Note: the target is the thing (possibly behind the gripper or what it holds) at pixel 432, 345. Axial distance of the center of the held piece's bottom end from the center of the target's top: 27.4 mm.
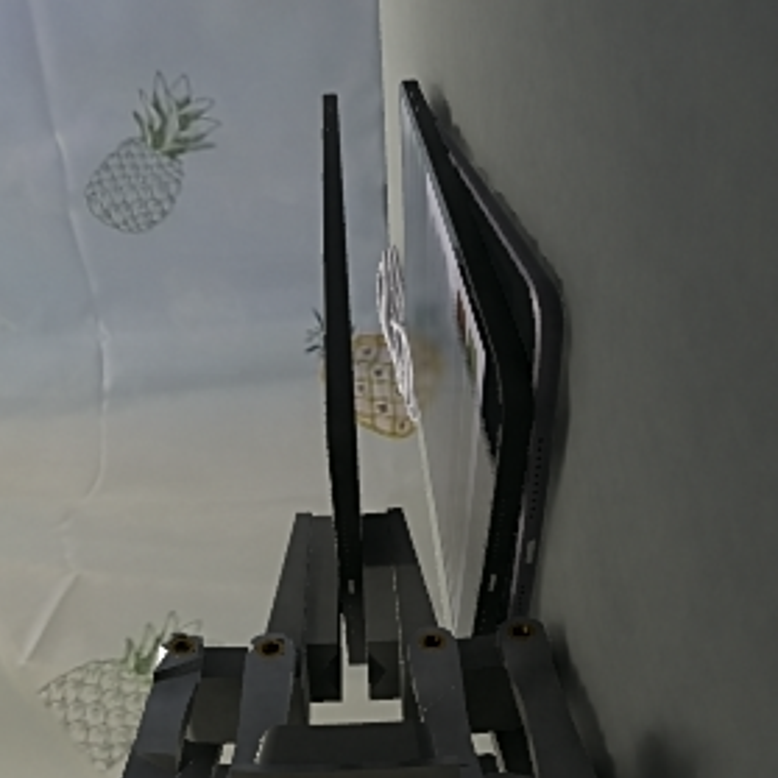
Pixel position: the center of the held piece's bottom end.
x=352, y=353

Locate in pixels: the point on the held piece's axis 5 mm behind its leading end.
x=338, y=353

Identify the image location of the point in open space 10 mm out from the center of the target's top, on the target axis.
x=403, y=347

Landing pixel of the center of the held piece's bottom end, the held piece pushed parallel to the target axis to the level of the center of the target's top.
x=427, y=347

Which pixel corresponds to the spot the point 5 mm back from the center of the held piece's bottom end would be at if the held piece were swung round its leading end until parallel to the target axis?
x=338, y=353

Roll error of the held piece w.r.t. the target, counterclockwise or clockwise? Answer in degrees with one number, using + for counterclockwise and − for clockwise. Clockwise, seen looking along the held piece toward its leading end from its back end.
-3

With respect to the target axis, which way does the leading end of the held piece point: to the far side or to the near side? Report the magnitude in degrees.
0 deg

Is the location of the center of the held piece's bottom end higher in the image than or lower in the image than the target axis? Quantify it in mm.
0.6 mm lower

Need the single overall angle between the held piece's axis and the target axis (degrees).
1

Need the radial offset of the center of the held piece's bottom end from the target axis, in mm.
16.5
